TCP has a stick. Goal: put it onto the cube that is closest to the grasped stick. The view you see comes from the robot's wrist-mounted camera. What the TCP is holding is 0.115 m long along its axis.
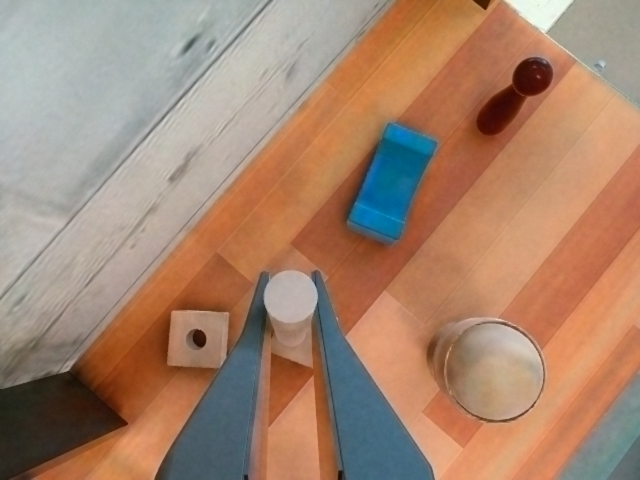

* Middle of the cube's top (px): [302, 335]
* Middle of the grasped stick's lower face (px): [291, 331]
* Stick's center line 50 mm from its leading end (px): [289, 318]
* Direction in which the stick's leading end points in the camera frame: [-0.04, 0.27, 0.96]
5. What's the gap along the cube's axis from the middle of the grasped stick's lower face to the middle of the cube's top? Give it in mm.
Unclear from nearly end-on: about 0 to 16 mm. A side view would help.
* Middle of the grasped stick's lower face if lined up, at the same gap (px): [301, 336]
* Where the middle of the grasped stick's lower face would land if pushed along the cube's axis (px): [292, 330]
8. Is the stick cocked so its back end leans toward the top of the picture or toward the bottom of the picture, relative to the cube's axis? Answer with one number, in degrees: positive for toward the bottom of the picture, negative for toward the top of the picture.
-9.2
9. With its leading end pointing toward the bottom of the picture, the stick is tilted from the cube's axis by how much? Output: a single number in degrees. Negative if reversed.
9.2
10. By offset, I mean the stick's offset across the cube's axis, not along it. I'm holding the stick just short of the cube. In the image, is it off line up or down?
up
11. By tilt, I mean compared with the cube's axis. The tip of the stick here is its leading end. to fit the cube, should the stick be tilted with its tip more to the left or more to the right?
right
